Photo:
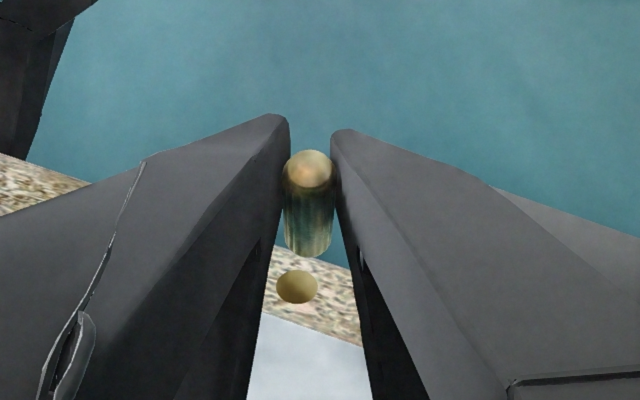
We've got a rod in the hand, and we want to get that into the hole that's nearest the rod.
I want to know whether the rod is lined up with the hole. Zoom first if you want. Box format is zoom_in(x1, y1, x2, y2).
zoom_in(100, 20, 470, 390)
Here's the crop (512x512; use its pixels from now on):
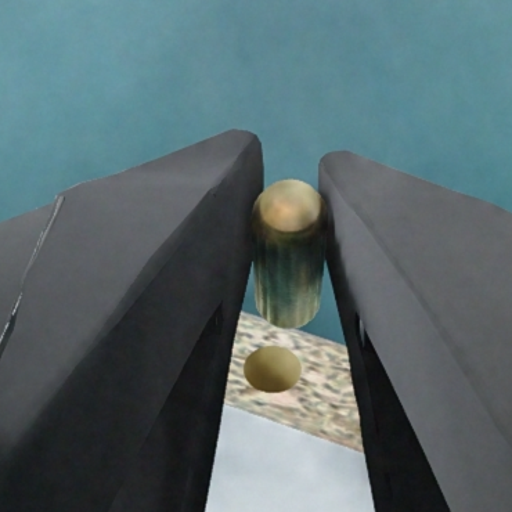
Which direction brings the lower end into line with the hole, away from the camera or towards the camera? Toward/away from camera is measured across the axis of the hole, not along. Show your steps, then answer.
Lower end at (287, 306), hole at (272, 369)
Gap along the axis ≈ 19.6 mm
Pushed straight in, it lands at (285, 399)
Its miss has a component of 29.4 px towards the camera
Scale that way ≈ 6.04 px/mm
Offset = 29.4 / 6.04 = 4.9 mm
Final answer: Away
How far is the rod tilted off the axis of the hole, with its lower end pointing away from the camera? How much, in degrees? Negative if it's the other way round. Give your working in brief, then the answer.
If it were straight, the rod would be seen about 40° from end-on
It's seen about 24° from end-on
Its top leans 40 - 24 = 16° towards the camera, so its lower end points away from the camera
Final answer: 16
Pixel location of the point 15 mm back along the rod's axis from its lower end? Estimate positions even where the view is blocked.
(289, 249)
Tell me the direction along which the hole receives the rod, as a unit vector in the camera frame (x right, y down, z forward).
[-0.03, 0.68, 0.73]
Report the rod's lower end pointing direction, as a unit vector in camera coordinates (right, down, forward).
[-0.02, 0.46, 0.89]
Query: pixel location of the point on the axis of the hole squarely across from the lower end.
(273, 275)
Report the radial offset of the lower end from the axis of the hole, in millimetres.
5.2
